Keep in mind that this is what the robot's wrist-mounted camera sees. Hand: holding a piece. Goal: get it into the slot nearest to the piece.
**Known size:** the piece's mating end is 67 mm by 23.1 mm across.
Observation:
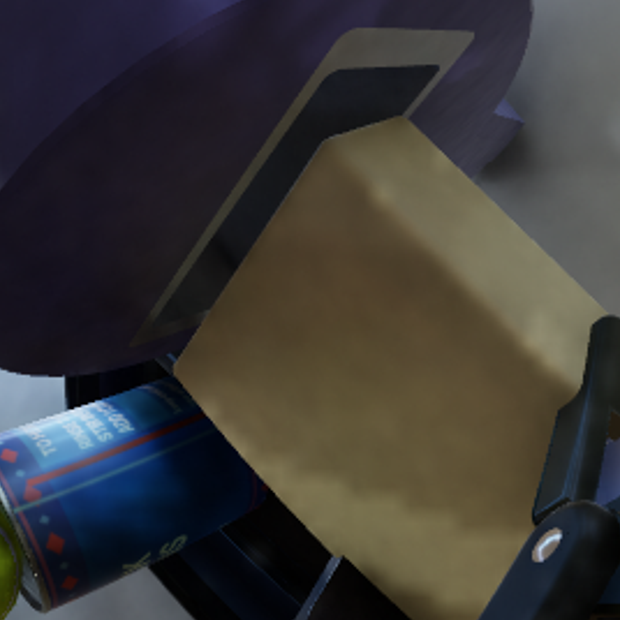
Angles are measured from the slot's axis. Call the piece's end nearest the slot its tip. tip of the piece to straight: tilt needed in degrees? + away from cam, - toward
+2°
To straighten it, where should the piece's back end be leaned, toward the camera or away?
It should be leaned toward the camera.
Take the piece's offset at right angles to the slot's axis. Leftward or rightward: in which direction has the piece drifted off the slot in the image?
Leftward
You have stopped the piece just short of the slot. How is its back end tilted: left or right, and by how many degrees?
Right, 8°
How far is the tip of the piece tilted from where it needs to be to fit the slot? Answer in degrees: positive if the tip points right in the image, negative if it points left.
-8°
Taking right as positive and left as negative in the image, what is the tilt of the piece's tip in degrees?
-8°
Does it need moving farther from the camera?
No.
